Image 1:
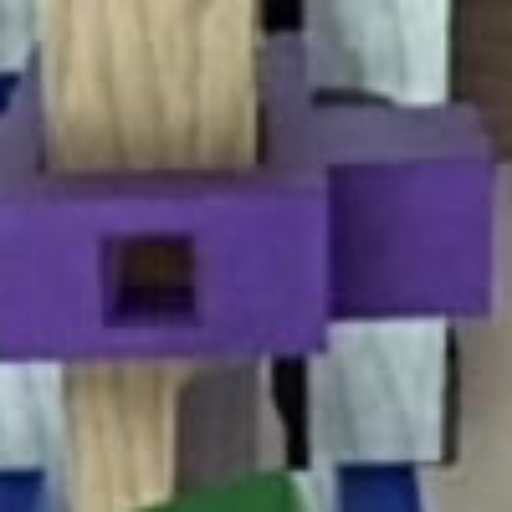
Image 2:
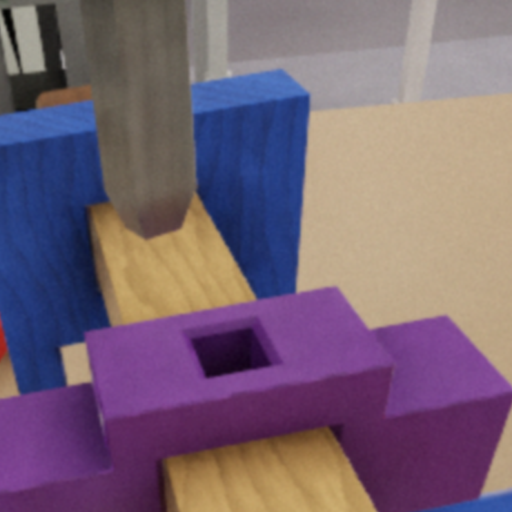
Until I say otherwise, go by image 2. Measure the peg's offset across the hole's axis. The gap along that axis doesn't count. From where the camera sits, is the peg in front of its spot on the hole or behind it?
behind
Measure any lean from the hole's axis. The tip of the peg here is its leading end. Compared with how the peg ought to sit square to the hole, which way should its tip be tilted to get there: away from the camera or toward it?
Away from the camera
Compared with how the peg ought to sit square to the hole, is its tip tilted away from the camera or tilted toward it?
Toward it
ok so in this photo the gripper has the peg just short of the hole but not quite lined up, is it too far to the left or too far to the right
too far to the left
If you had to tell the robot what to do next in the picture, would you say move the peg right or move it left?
I'd say move it right.
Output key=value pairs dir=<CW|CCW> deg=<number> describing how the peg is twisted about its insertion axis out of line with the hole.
dir=CCW deg=18.6
